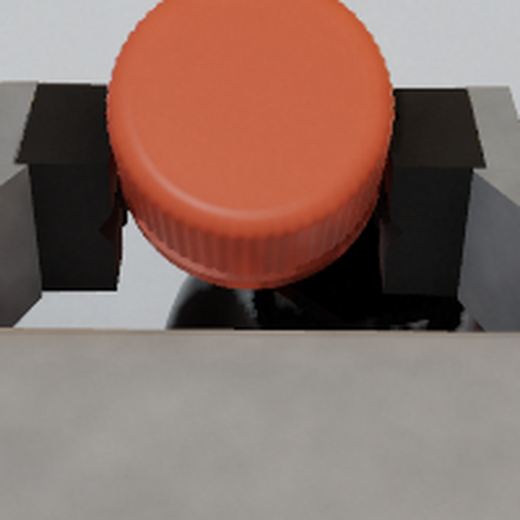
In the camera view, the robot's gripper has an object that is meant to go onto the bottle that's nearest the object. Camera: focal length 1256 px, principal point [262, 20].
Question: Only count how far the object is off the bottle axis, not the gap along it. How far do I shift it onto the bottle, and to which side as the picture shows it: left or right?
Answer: 13.2 mm to the right

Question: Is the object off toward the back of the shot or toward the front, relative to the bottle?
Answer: Toward the back

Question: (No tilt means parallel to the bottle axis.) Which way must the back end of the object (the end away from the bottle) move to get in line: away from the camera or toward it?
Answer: Away from the camera

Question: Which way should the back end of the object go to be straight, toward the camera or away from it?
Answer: Away from the camera, by 9°.

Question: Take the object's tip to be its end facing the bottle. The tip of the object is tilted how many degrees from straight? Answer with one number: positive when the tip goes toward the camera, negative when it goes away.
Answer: -9°

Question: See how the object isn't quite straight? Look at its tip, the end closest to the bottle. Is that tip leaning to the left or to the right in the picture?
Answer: Left

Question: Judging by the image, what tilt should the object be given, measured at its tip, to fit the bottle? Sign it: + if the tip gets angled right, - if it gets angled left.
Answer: 2°

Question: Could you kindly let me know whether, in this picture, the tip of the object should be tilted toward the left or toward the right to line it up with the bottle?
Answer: The tip should be tilted toward the right.
